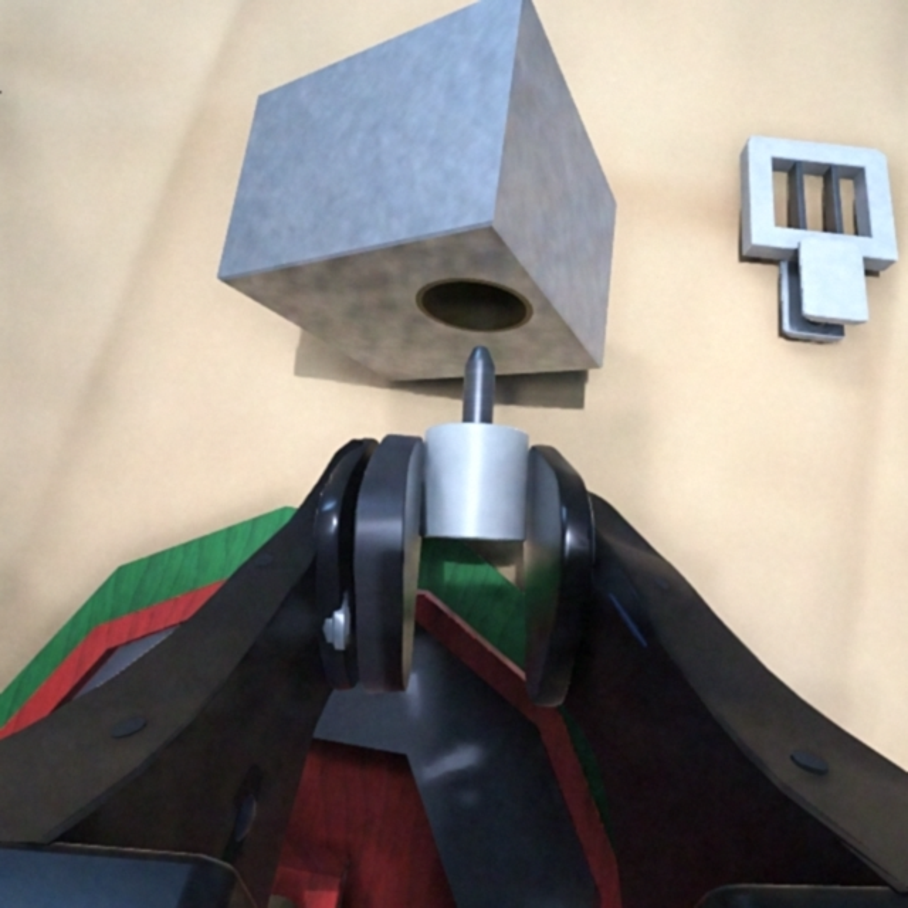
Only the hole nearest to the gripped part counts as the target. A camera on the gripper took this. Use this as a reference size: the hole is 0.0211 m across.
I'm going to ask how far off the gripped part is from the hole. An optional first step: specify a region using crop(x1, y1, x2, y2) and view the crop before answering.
crop(330, 260, 700, 630)
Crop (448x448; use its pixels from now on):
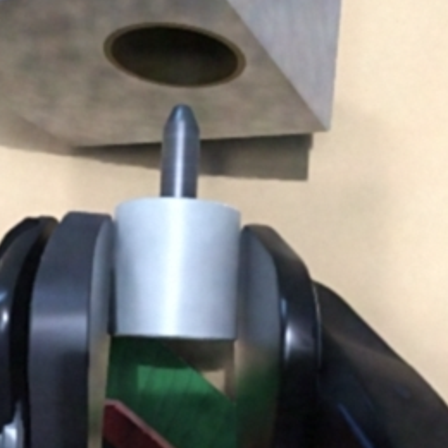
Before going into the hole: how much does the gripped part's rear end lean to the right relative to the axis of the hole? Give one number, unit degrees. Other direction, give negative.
5
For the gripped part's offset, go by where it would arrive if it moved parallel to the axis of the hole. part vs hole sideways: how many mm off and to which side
2.4 mm, right
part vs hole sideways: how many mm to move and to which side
2.4 mm, left
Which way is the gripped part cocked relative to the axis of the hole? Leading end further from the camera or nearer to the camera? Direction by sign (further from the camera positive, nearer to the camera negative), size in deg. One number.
-2
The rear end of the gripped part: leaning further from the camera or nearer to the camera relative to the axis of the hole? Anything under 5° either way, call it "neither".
neither
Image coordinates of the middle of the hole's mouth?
(174, 58)
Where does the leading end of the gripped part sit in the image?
(182, 106)
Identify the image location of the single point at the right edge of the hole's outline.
(237, 66)
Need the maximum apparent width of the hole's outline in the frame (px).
128 px
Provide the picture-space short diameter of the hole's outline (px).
57 px
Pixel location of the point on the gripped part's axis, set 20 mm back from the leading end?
(176, 227)
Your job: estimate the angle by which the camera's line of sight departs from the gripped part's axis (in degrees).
70°
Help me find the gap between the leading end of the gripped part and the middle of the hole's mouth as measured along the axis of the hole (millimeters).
8.2 mm
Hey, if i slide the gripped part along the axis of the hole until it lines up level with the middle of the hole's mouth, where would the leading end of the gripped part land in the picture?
(188, 60)
